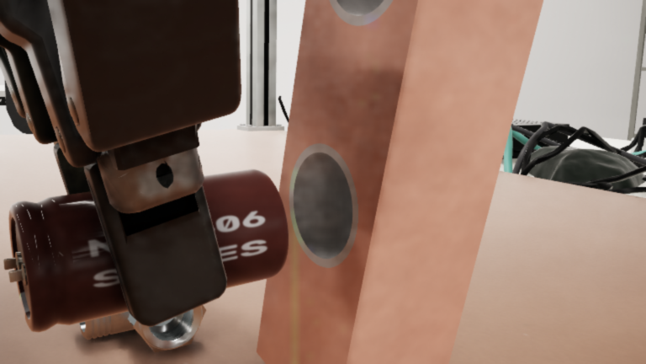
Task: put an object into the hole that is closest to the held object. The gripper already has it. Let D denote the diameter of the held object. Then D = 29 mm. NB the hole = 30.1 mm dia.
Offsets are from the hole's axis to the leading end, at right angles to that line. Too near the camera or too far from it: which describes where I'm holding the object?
Too near the camera.
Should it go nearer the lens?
No
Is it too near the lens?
Yes
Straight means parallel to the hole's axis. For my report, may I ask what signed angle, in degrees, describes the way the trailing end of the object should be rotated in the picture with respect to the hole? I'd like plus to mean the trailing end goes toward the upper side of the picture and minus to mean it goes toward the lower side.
+3.7°
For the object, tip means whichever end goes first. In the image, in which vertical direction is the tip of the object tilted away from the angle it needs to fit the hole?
Up
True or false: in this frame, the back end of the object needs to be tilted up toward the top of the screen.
True
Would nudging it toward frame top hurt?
No
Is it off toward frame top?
No
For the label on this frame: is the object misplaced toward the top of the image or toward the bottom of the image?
Bottom
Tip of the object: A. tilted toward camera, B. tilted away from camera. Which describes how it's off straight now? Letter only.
A
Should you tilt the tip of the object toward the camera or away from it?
away
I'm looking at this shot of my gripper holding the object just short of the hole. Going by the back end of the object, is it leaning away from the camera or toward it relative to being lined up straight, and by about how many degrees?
Away from the camera, 3.3°
